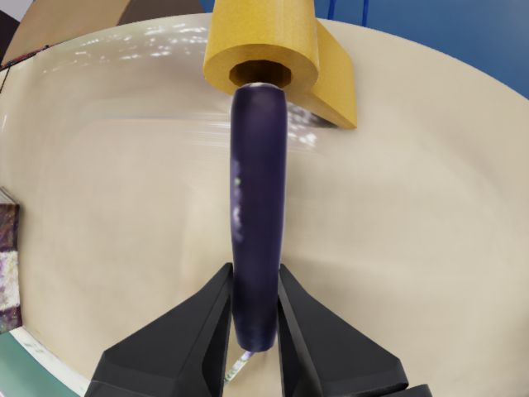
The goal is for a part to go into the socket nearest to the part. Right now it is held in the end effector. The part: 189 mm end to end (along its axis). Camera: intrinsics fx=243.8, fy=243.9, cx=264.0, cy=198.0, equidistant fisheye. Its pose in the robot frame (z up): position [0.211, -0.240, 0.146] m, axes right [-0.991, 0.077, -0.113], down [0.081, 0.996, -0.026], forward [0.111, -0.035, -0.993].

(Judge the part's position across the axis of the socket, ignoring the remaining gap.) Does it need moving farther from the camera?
No.
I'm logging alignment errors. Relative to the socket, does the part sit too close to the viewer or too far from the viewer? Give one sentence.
It sits too far from the viewer.
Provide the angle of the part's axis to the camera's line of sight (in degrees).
76°
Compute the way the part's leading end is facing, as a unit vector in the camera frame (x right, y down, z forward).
[0.03, -0.98, -0.21]
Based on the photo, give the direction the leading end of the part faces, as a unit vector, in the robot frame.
[-0.13, -0.96, 0.23]
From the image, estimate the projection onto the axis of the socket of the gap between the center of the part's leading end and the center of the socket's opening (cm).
0.22 cm
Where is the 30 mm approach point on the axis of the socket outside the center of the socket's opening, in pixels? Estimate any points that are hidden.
(257, 153)
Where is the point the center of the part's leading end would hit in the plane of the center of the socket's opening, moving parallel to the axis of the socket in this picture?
(260, 81)
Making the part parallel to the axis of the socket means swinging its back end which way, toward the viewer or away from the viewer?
toward
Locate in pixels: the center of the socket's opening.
(260, 77)
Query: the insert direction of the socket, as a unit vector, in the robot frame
[-0.11, -0.99, 0.00]
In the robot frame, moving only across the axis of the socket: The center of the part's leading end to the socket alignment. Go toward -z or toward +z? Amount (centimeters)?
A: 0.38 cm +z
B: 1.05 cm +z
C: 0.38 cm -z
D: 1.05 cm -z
A
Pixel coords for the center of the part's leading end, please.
(260, 86)
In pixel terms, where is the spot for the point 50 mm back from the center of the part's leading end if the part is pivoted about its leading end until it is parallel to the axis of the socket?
(254, 216)
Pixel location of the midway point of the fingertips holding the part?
(254, 272)
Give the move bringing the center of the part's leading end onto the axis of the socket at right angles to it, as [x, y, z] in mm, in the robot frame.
[-0.7, 0.1, 3.8]
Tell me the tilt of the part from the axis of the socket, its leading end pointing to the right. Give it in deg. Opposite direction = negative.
-1
